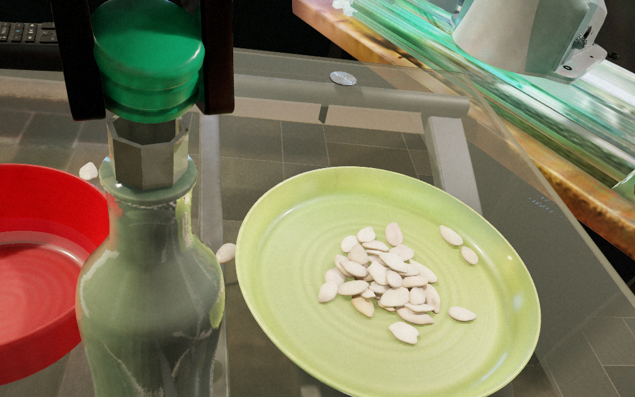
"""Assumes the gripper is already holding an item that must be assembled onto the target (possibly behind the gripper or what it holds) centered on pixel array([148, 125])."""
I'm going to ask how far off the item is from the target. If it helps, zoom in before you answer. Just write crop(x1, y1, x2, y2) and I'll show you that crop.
crop(20, 0, 260, 240)
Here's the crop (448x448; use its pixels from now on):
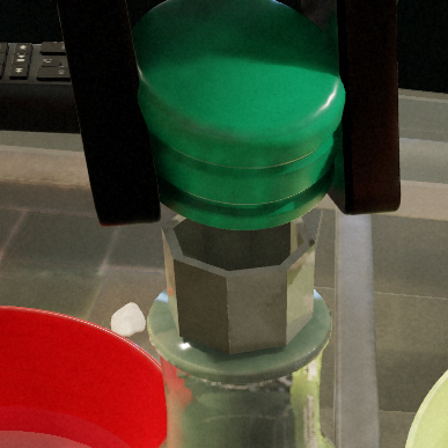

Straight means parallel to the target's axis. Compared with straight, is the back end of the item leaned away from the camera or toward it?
Toward the camera

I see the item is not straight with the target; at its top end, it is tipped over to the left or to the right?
It is tipped to the right.

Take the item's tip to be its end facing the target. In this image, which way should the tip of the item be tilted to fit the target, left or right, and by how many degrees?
Right, 2 degrees

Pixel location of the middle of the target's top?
[239, 235]

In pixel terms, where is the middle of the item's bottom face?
[236, 154]

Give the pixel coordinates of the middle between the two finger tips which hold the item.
[244, 196]

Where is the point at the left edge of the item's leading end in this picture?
[130, 148]

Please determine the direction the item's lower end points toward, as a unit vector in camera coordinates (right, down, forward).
[-0.29, 0.50, 0.82]

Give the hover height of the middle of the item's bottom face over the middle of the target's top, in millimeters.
12.4

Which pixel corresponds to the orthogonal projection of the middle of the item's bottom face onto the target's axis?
[237, 155]

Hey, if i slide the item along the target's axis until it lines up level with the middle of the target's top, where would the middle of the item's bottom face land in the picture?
[239, 234]

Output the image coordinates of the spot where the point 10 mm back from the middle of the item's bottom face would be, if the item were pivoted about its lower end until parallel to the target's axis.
[234, 82]
